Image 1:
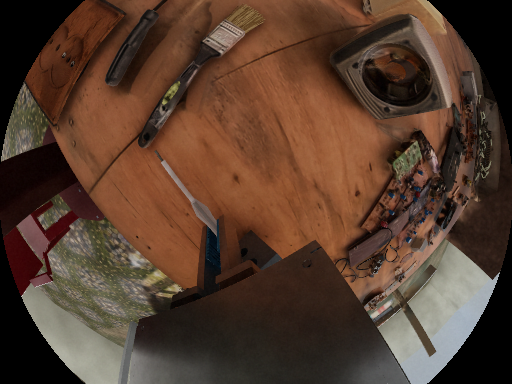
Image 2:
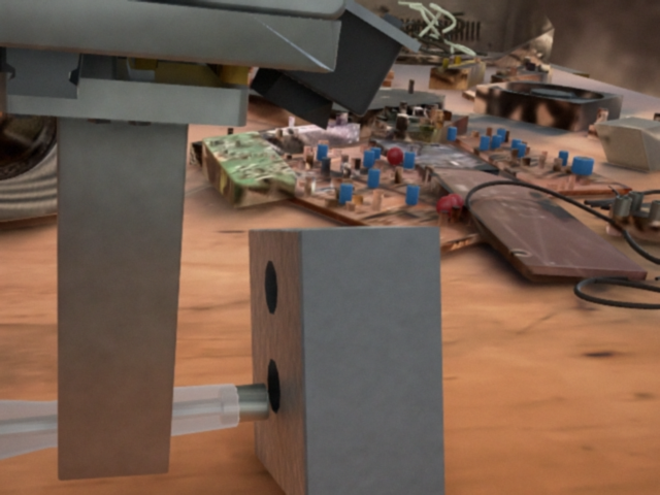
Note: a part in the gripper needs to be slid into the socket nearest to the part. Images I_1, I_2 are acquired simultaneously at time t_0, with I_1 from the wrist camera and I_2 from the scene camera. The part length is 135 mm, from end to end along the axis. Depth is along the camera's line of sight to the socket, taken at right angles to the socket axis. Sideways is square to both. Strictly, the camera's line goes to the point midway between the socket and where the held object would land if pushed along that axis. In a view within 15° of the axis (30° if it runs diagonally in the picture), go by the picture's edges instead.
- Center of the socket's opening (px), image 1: (242, 252)
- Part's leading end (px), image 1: (238, 252)
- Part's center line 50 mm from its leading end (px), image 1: (210, 220)
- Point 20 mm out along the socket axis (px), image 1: (232, 241)
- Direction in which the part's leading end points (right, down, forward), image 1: [0.51, 0.77, 0.39]
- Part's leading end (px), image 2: (266, 401)
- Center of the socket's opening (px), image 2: (273, 386)
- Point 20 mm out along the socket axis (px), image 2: (190, 393)
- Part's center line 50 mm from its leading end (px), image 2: (42, 425)
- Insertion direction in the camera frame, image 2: [0.95, -0.03, 0.30]
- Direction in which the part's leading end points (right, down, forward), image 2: [0.96, -0.05, 0.27]
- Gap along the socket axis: 0.0027 m
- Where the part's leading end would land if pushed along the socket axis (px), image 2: (277, 400)
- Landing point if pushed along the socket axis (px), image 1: (239, 253)
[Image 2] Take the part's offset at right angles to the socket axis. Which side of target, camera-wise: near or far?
Near.
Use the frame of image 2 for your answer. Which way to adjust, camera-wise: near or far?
Far.
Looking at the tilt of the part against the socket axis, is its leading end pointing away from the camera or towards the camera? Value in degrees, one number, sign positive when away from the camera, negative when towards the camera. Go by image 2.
-2
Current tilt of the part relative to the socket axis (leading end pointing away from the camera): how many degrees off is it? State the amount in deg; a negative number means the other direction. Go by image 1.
-1
